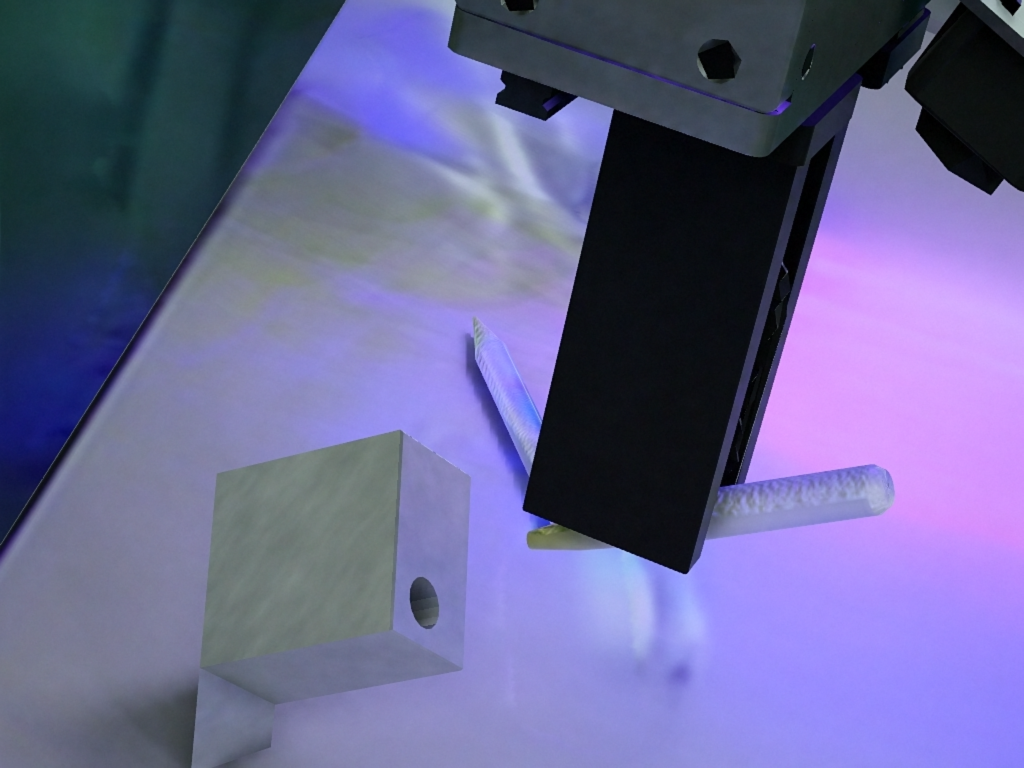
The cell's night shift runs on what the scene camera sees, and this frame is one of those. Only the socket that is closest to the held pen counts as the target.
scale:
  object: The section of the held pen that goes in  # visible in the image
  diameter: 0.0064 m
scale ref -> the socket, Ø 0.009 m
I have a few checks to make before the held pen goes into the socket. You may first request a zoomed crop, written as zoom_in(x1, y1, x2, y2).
zoom_in(350, 460, 620, 730)
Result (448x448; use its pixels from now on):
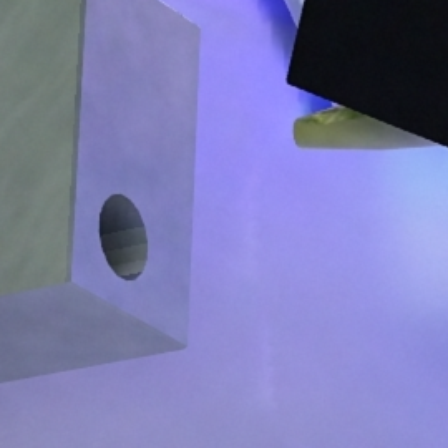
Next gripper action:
Tilt the held pen's tail end 3° toward the top of the picture and 2° toward the viewer, pivoting on its leading end. Move the held pen 7 mm toward the bottom of the picture and 3 mm away from the viewer. Then push it straight in.
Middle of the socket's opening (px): x=123, y=237
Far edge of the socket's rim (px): x=146, y=232
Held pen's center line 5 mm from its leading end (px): x=340, y=128
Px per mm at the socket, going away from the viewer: 5.2
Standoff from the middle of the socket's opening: 24 mm
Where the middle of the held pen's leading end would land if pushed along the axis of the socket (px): x=96, y=176
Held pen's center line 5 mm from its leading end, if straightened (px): x=338, y=125
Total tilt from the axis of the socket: 4°
